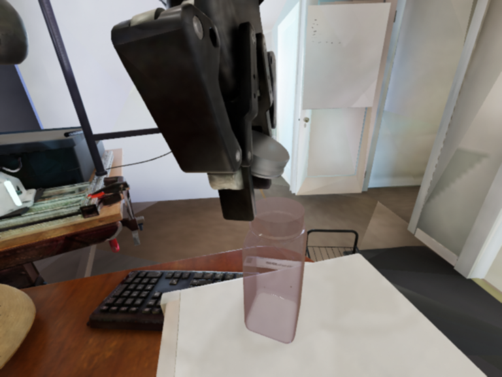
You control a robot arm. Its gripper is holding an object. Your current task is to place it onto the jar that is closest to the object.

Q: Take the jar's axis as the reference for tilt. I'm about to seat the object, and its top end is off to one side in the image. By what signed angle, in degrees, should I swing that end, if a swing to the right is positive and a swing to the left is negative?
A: -23.4°
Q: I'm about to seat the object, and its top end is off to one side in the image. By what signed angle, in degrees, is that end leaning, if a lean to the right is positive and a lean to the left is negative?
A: 23.4°
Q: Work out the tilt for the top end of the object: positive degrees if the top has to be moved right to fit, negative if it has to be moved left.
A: -23.4°
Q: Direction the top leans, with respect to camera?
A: Toward the camera.
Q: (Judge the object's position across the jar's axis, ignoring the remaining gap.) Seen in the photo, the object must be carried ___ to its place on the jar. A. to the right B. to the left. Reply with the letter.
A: A
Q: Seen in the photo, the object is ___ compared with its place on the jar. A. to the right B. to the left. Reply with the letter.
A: B
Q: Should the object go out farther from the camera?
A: No
